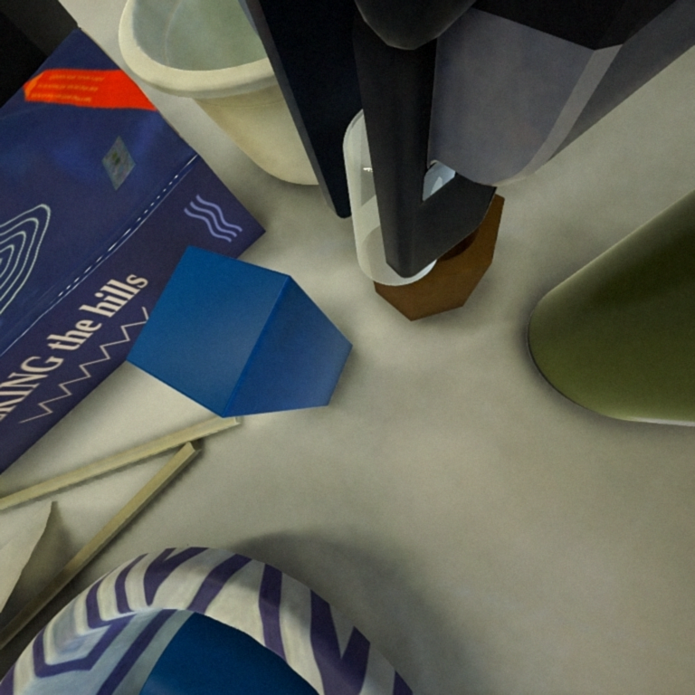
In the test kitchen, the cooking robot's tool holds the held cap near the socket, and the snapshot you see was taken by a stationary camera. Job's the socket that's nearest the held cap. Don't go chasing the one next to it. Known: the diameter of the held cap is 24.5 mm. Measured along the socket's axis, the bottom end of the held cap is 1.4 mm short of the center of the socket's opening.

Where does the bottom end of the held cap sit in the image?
[396, 250]

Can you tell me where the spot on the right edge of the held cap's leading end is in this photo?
[438, 250]

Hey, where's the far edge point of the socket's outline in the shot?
[434, 187]

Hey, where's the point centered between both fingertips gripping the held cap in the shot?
[398, 212]

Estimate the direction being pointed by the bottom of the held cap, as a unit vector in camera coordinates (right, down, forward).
[0.18, 0.27, 0.95]

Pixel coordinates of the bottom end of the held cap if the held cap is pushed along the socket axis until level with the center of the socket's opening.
[396, 253]

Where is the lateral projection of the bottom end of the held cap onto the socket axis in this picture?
[432, 220]

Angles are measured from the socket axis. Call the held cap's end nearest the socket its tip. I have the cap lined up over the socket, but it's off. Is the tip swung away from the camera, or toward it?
Toward the camera.

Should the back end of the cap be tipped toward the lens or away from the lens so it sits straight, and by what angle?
Toward the lens, 3°

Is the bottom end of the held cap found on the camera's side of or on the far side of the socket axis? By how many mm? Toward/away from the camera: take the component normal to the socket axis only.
10 mm to the camera's side

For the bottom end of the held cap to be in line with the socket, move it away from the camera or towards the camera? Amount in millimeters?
10 mm away

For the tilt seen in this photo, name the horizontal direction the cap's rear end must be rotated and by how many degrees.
Left, 3°

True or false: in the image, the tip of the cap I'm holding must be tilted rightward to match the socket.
True

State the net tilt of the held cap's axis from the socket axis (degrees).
4
